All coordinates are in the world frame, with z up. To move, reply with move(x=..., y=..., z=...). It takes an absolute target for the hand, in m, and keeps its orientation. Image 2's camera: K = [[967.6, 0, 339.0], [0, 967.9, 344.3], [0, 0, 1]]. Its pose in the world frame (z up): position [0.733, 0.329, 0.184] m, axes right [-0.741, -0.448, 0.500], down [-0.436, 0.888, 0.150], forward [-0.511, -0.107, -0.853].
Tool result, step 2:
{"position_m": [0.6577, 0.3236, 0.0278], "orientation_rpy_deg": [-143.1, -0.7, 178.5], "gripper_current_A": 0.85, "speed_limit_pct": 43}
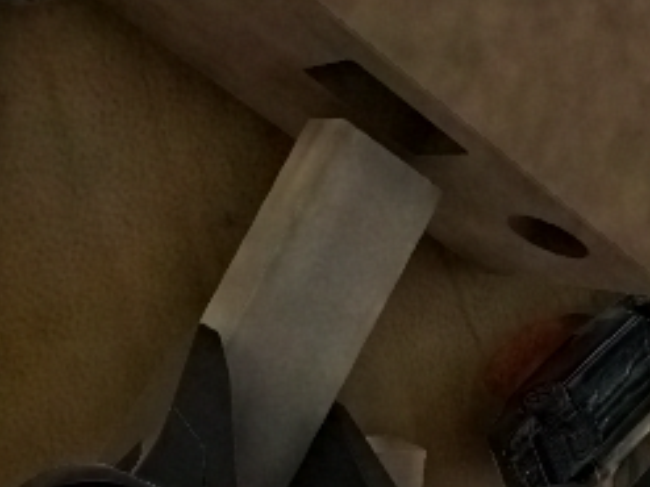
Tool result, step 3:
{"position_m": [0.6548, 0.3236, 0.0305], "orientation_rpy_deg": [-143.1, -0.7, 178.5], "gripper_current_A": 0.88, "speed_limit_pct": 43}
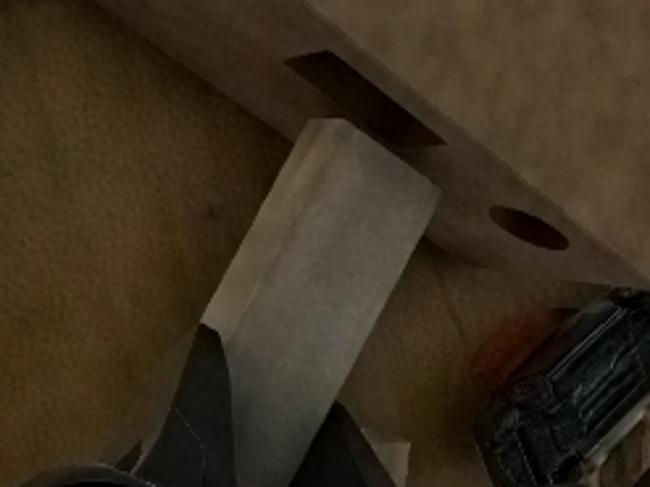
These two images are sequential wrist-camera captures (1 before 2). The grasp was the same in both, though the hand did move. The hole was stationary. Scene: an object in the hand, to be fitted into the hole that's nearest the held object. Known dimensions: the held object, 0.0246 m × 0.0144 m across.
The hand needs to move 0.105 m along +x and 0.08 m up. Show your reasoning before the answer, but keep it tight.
Now at [0.6548, 0.3236, 0.0305]
Move by [0.1050, 0.0000, 0.0800]
x: 0.6548 + 0.1050 = 0.7598
y: 0.3236 + 0.0000 = 0.3236
z: 0.0305 + 0.0800 = 0.1105
Answer: move(x=0.7598, y=0.3236, z=0.1105)
